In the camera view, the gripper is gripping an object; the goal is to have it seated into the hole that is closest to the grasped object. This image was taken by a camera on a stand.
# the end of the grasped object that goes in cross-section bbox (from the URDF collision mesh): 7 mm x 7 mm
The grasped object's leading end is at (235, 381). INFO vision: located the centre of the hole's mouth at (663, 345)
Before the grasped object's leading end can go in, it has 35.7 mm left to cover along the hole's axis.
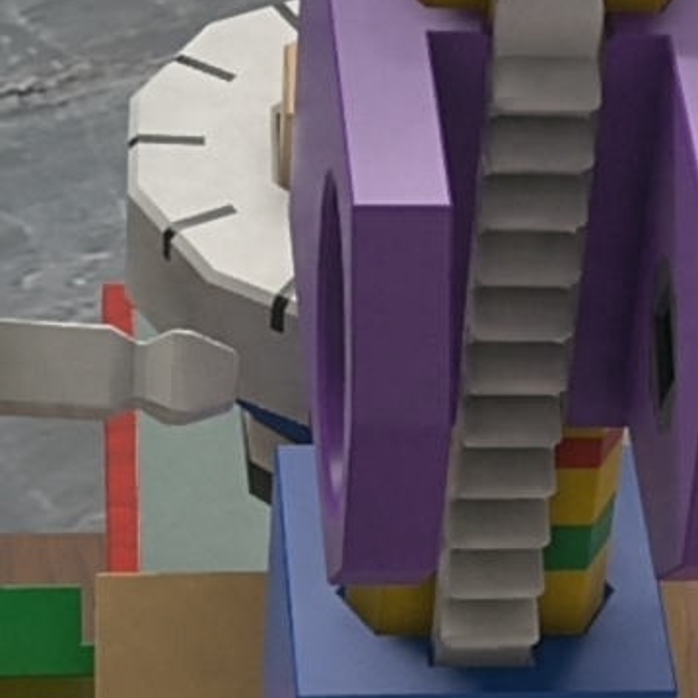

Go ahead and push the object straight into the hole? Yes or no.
No. Swing the object's rear end 4° down in the image, pivoting on its leading end. Turn it 9° counterclockwise, as seen from its rear end. Move the object 2.9 mm up in the image and 4.0 mm towards the camera. Then guide it straight in.
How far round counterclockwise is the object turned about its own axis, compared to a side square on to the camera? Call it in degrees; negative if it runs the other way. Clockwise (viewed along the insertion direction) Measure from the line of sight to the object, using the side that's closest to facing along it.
10
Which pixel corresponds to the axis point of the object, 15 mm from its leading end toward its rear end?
(52, 370)
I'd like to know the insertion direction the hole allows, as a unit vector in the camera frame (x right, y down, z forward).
[0.97, -0.01, 0.23]
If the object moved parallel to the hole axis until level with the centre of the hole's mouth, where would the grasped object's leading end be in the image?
(656, 380)
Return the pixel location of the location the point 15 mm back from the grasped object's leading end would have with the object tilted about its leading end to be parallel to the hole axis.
(52, 382)
